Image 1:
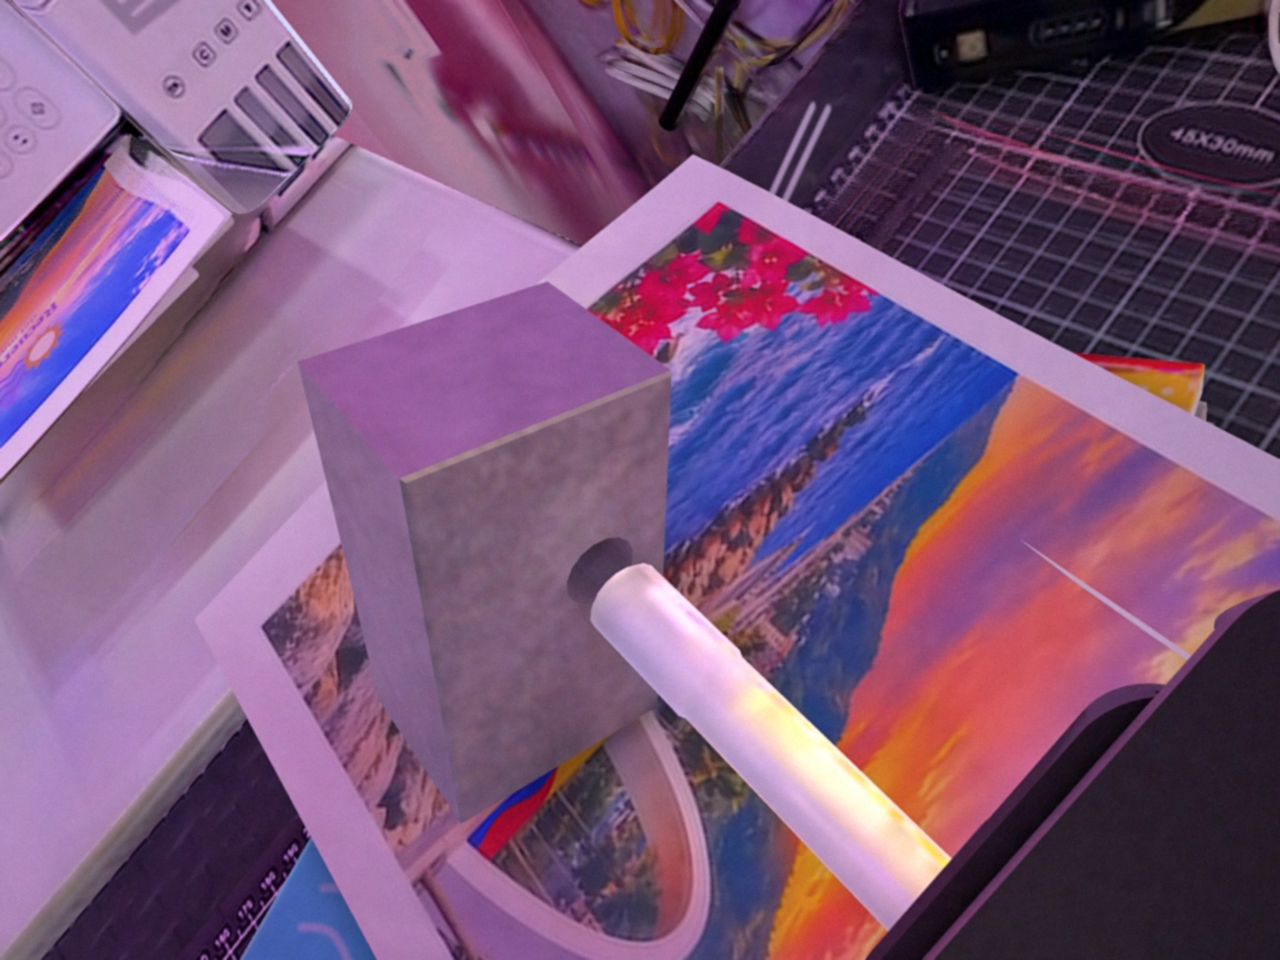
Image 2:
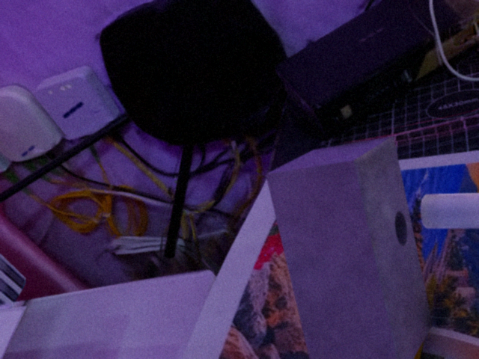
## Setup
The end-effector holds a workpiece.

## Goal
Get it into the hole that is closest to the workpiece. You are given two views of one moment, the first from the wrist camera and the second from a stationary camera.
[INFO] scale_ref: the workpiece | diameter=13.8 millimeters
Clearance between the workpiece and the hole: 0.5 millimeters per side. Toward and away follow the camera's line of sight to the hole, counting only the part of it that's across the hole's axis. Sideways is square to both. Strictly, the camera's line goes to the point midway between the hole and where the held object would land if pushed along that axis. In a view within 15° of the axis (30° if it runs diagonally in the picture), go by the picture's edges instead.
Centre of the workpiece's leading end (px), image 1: (618, 591)
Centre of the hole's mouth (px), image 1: (600, 571)
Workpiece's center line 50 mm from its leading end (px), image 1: (840, 813)
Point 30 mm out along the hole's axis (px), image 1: (705, 675)
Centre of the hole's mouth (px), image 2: (401, 228)
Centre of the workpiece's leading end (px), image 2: (423, 211)
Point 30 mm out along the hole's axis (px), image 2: (474, 221)
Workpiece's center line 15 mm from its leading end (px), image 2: (462, 210)
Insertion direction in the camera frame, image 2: [-0.84, 0.13, 0.53]
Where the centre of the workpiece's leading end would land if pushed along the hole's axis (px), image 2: (394, 214)
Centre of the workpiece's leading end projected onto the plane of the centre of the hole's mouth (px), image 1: (578, 551)
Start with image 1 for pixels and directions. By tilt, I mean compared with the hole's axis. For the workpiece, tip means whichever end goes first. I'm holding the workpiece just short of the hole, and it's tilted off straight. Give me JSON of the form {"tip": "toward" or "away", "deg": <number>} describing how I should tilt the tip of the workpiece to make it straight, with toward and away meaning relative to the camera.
{"tip": "away", "deg": 7}
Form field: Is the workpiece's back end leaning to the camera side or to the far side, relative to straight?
The back end leans 7° to the far side.
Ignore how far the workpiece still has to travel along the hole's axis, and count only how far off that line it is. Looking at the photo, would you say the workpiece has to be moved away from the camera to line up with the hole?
Yes
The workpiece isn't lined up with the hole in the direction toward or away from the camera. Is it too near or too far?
Too near
